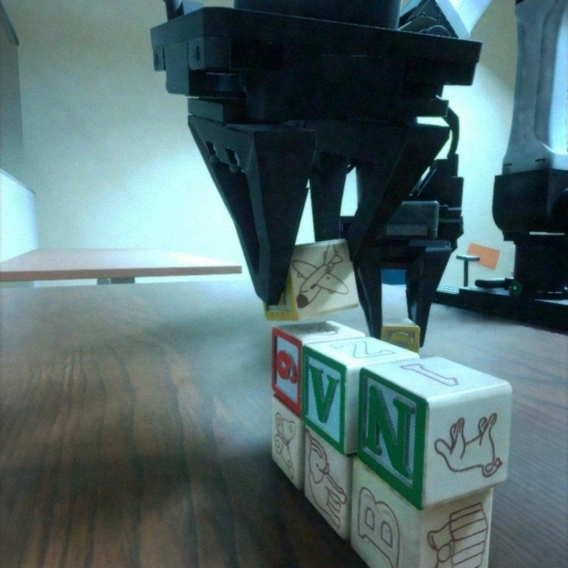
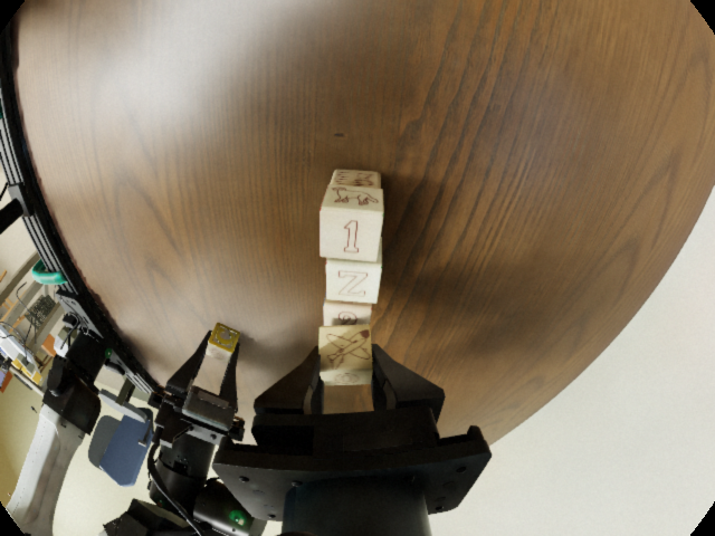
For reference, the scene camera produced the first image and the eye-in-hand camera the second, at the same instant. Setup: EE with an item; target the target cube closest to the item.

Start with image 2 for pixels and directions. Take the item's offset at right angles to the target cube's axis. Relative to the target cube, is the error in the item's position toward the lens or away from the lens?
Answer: Away from the lens

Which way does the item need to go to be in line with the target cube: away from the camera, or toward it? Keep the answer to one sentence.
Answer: It needs to go toward the camera.

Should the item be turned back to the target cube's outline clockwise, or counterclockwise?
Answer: clockwise

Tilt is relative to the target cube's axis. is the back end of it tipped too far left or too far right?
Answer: right

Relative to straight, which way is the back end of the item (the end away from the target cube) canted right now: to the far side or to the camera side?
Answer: Far side
